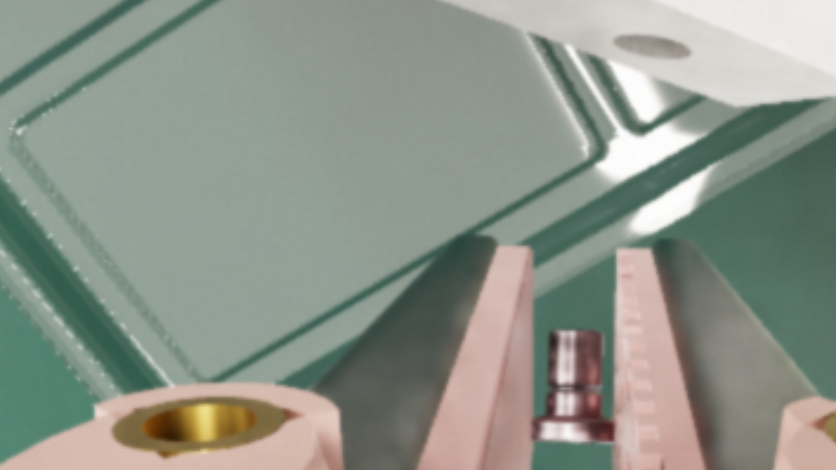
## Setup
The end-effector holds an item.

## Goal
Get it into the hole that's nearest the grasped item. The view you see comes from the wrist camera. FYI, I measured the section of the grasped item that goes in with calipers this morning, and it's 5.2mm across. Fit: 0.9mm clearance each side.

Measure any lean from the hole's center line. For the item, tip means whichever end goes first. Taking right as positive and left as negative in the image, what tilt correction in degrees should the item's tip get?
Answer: 7°
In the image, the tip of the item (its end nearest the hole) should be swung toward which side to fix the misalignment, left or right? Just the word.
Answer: right
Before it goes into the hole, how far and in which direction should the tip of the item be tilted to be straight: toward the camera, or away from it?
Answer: 4° toward the camera
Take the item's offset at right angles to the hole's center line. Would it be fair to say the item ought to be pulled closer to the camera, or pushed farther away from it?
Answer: pulled
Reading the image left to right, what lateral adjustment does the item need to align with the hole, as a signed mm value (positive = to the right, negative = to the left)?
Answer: +3.0 mm
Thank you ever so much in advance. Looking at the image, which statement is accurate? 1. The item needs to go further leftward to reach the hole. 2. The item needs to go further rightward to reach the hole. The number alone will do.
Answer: 2
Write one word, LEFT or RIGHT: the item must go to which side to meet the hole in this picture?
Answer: RIGHT
